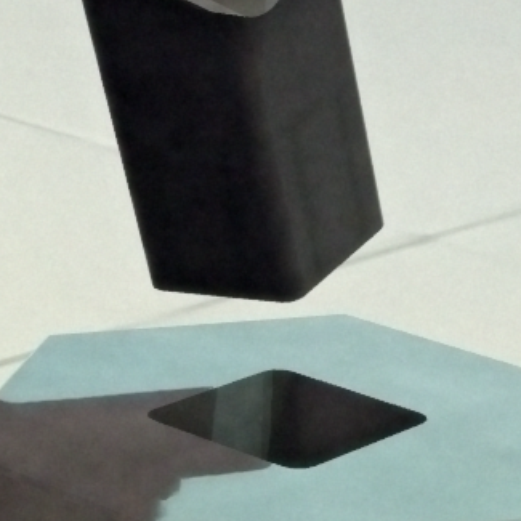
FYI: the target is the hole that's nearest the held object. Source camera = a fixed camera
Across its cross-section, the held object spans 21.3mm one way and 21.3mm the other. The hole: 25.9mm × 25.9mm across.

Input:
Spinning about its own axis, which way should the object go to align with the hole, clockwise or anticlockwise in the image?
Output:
It should go clockwise.

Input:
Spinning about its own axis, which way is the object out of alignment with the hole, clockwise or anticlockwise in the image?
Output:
It's out anticlockwise.

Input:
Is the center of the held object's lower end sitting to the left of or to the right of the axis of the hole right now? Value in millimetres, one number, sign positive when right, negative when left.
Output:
-3.0

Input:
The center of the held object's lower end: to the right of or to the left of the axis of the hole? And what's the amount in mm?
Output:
3.0 mm left

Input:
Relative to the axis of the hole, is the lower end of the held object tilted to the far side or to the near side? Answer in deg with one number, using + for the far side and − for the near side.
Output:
+8

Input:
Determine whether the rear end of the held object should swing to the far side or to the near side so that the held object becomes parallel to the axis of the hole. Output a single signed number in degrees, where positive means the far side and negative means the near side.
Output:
+8

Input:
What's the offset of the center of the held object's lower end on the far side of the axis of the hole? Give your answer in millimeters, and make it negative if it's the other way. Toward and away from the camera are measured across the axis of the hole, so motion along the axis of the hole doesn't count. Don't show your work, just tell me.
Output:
-3.5

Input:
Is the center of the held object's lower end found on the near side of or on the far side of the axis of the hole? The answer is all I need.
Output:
Near side

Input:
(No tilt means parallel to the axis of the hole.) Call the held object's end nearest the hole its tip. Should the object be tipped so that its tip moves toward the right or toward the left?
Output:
Its tip should move toward the left.

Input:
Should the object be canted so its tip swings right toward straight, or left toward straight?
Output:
Left
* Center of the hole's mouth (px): (287, 416)
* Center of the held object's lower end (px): (268, 256)
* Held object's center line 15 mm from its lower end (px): (243, 137)
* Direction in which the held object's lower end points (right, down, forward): [0.20, 0.84, 0.51]
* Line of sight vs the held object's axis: 66 deg

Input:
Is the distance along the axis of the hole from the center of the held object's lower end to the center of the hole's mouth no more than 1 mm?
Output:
No
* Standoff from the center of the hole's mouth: 21.2 mm
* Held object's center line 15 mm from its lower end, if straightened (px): (273, 130)
